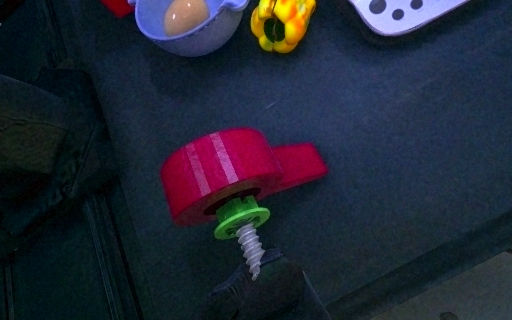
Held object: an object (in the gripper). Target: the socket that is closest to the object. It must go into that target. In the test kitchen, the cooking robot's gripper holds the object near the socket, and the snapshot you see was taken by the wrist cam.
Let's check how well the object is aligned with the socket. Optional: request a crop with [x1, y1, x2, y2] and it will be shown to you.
[160, 140, 310, 290]
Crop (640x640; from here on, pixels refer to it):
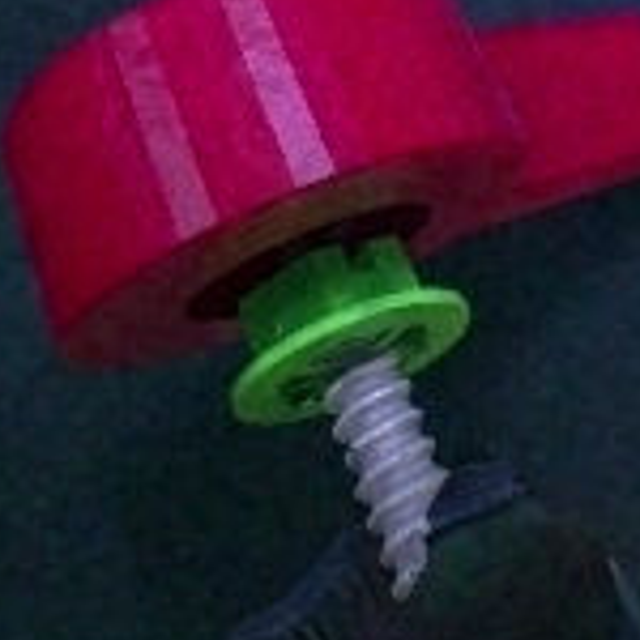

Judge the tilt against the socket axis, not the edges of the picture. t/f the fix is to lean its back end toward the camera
false

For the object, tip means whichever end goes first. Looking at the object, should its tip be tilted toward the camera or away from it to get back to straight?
toward

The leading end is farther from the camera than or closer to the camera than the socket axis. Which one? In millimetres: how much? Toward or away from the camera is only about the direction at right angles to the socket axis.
Unclear from this view: probably between 3 mm closer and 9 mm farther. I'd look again from closer, or from another side.
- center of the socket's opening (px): (312, 264)
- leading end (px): (324, 283)
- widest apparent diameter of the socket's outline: 267 px
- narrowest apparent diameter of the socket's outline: 59 px
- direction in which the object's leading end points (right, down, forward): [-0.39, -0.77, 0.50]
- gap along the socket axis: 3 mm
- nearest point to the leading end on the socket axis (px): (320, 283)
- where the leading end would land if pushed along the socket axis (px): (317, 265)
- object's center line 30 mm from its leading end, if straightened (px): (409, 492)
